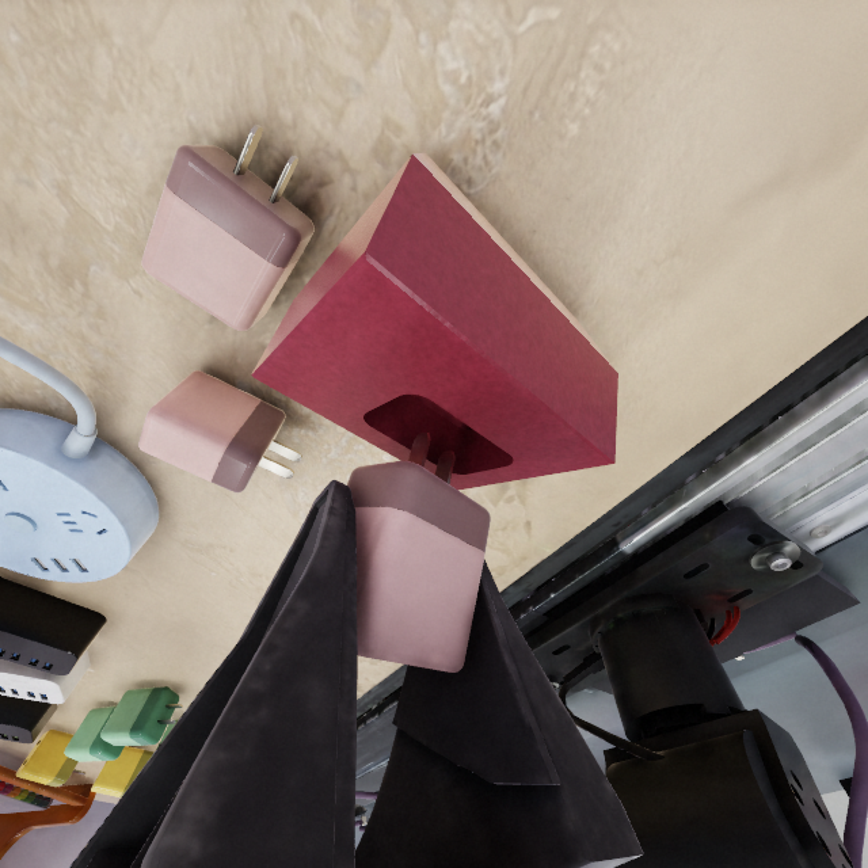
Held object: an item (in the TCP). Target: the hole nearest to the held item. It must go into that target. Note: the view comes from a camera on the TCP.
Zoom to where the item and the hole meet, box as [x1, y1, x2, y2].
[230, 310, 630, 710]
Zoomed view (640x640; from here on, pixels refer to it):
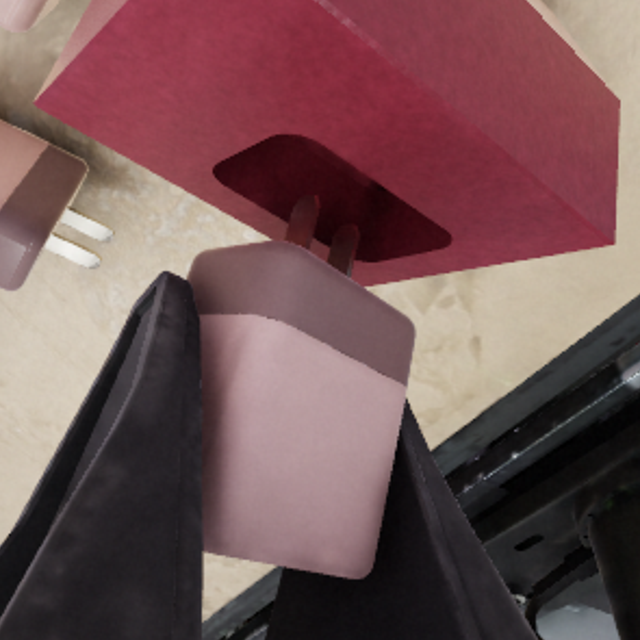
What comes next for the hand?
Twist the item 9 degrees counterclockwise, as seen from its back end. Then guide it straight in.
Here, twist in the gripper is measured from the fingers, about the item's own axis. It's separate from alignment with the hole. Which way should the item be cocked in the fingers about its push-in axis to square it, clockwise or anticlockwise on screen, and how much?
anticlockwise, 10°
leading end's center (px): [329, 211]
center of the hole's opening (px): [333, 207]
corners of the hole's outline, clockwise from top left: [200, 171], [293, 124], [466, 244], [360, 265]
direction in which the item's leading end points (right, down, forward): [0.22, -0.87, 0.44]
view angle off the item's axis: 65 degrees
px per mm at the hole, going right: 4.9
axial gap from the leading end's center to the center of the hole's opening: 1.1 mm
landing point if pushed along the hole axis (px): [331, 206]
